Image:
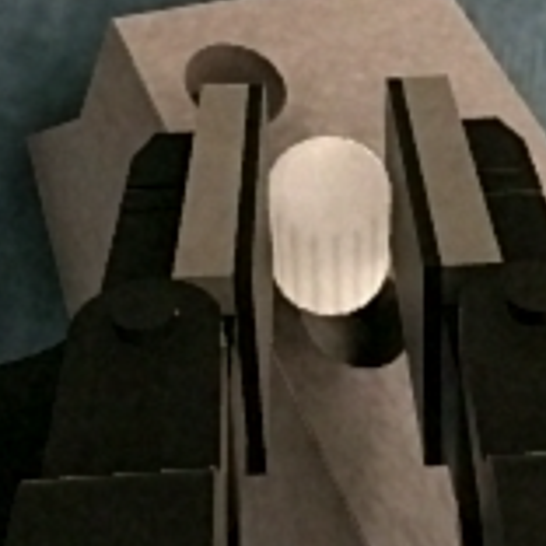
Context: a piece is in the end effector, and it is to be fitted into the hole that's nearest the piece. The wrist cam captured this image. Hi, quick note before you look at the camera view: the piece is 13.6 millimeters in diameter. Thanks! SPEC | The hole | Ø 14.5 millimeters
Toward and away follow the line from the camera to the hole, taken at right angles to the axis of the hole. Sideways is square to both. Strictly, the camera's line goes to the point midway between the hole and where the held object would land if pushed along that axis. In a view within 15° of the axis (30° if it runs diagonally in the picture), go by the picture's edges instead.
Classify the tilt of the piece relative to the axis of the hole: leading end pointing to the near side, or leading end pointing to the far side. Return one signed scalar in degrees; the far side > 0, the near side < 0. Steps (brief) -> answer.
Leading end at [329, 268]
10 mm back along its center line: [328, 222]
If it were straight, that would be at [358, 223]
The difference has a component of 12.5 px to the near side
At about 6.96 px/mm, that's 12.5 / 6.96 = 1.8 mm
Its tail end leans asin(1.8 / 10) = 10° that way, so its leading end points to the far side
Final answer: 10
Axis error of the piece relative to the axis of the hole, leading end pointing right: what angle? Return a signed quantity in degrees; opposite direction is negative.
16
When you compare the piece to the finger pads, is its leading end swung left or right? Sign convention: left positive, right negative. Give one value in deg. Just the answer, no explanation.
0
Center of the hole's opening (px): [357, 312]
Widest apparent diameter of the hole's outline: 122 px
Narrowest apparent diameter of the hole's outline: 99 px
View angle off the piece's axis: 30°
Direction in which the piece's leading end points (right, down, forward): [0.03, 0.67, 0.74]
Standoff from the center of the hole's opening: 4.3 mm
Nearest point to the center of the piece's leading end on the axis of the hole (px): [369, 295]
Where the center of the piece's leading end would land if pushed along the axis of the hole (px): [318, 286]
